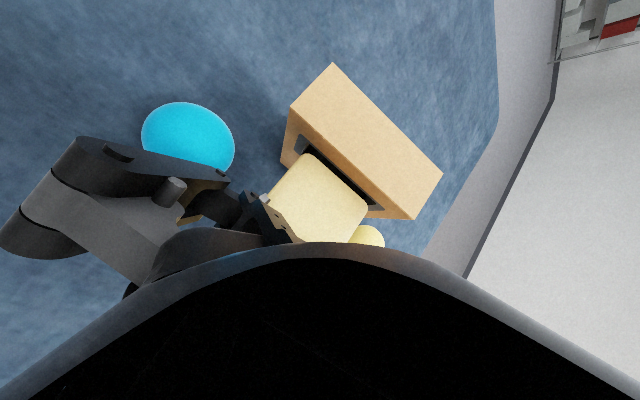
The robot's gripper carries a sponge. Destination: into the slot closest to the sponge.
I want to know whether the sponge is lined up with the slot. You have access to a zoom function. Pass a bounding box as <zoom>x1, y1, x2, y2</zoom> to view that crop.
<zoom>280, 120, 410, 250</zoom>
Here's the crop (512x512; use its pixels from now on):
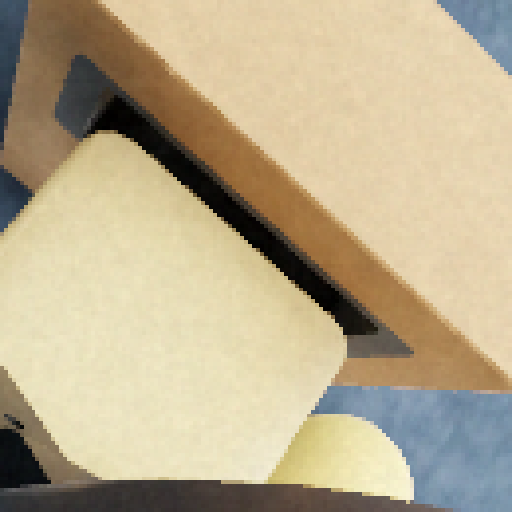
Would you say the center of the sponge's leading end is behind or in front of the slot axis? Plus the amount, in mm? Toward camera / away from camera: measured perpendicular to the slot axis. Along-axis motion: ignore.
Hard to tell from this view: somewhere between 2.0 mm in front and 9.0 mm behind. A closer look or another angle would help.
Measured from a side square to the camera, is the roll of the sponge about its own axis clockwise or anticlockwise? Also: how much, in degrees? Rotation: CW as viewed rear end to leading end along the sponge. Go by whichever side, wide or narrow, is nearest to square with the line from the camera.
clockwise, 11°
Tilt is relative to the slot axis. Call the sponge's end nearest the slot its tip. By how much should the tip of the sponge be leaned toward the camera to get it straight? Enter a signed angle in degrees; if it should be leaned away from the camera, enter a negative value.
2°
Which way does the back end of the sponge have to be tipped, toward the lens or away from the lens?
Away from the lens
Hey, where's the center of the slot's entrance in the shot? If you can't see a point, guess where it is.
[222, 228]
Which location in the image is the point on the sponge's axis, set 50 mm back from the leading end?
[73, 428]
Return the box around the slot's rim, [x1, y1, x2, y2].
[79, 84, 383, 338]
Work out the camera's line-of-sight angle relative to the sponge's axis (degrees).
69°
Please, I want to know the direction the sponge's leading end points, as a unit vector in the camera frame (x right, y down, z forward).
[0.59, -0.77, 0.24]
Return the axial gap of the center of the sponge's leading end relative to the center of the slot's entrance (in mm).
3.5 mm
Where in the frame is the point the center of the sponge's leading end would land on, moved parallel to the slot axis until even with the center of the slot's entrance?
[224, 230]
